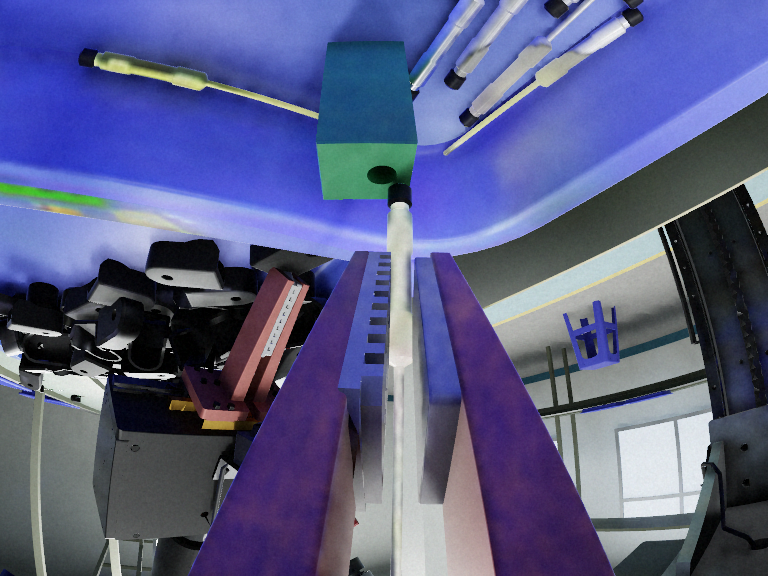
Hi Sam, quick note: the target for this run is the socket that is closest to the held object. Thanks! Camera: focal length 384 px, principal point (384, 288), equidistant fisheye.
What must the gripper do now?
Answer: Swing the held object's tail end 3 degrees right, pivoting on its leading end. Move the held object 0.4 cm left and 0.4 cm closer to the camera. Then push it straight in.
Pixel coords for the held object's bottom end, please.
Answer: (399, 188)
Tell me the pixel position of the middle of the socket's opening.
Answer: (381, 175)
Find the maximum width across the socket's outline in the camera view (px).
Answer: 30 px
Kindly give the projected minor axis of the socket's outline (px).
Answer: 19 px
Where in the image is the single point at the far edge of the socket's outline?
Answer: (382, 184)
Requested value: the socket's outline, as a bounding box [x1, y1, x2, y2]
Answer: [366, 165, 396, 184]
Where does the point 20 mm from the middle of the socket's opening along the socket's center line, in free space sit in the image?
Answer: (385, 249)
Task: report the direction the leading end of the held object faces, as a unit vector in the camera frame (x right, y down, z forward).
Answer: [0.02, -0.91, 0.40]
